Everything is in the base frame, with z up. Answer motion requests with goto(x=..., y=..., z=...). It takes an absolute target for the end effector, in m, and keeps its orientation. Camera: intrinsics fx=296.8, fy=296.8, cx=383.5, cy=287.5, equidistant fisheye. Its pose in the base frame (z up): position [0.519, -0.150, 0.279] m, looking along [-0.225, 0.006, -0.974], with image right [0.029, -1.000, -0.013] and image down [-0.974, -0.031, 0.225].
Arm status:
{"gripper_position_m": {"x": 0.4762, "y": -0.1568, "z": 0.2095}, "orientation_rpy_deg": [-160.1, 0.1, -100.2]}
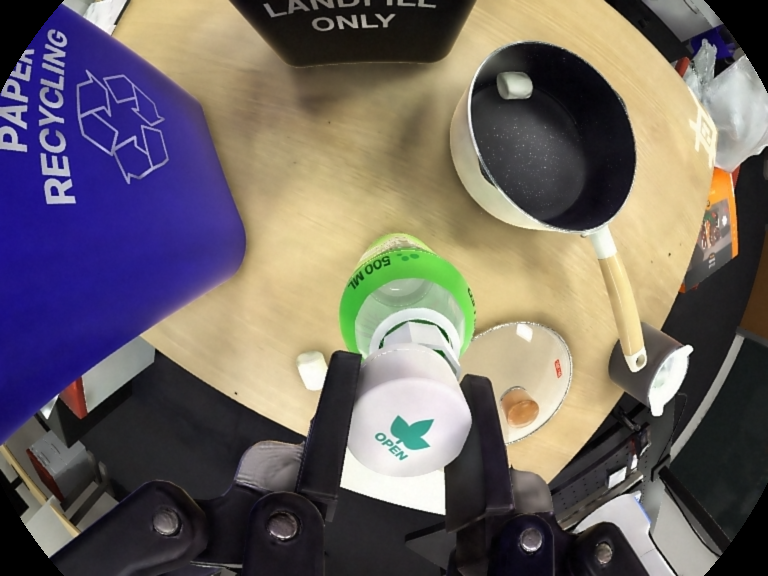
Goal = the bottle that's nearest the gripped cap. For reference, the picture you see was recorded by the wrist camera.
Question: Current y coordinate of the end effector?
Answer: -0.1568

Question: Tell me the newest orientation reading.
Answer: [-160.1, 0.1, -100.2]

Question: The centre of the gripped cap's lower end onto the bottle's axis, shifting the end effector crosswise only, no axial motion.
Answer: goto(x=0.4785, y=-0.1619, z=0.2095)
